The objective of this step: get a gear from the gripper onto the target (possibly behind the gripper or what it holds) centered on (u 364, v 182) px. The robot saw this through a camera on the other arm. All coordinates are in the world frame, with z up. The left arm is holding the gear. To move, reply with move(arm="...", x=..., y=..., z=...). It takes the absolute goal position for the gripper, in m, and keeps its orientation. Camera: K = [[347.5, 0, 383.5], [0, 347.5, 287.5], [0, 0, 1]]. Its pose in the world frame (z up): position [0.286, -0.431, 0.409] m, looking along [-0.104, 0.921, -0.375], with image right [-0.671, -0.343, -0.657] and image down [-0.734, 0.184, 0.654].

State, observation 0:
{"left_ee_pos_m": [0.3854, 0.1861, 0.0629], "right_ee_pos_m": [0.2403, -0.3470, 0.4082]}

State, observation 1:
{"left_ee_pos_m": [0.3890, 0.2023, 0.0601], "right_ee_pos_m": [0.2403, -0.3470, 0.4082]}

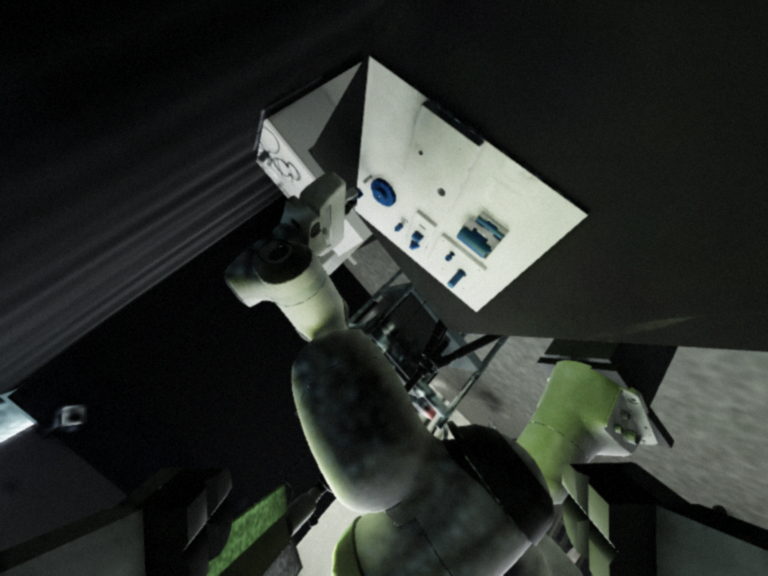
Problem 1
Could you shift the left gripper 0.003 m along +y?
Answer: move(arm="left", x=0.3890, y=0.2053, z=0.0601)
